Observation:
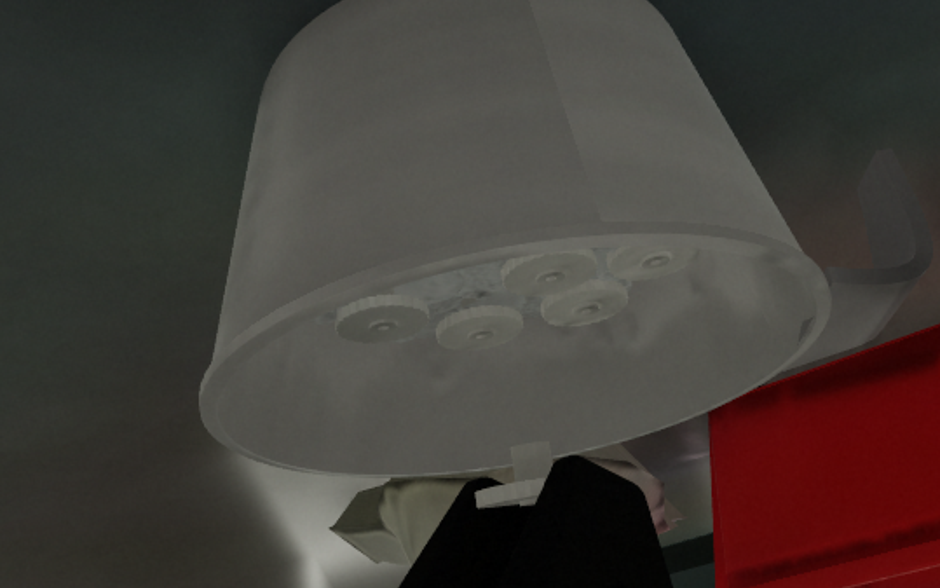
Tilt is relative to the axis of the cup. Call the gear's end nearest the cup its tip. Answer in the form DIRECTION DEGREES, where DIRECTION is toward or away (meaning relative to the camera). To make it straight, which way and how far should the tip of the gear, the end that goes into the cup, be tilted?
away 9

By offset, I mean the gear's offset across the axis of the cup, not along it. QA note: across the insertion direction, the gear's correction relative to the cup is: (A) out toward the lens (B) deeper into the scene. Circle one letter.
B

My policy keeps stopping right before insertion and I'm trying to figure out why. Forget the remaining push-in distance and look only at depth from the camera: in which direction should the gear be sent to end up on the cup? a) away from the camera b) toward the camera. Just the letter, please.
a

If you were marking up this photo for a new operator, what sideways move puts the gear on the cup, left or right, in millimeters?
Right, 1.0 mm

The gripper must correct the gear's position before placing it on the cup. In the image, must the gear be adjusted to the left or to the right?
To the right

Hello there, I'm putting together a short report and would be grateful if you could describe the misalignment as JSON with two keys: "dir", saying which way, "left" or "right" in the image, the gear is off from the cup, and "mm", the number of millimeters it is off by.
{"dir": "left", "mm": 1.0}
